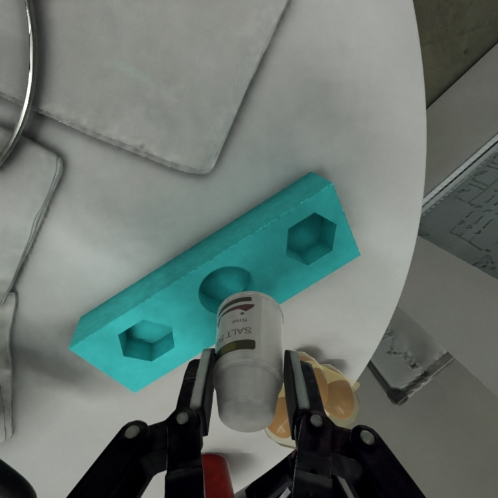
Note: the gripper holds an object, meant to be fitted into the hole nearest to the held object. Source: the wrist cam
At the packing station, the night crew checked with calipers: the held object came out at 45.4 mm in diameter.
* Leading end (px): [250, 317]
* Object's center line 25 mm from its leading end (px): [249, 345]
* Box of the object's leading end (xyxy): [217, 290, 283, 340]
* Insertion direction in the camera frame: [-0.24, -0.46, 0.86]
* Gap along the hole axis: 36 mm
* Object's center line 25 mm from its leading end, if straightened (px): [260, 344]
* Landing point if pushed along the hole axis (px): [239, 286]
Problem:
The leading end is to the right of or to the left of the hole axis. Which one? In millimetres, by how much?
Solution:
Right, 9 mm
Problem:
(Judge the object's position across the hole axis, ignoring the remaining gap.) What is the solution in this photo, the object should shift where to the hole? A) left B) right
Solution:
A
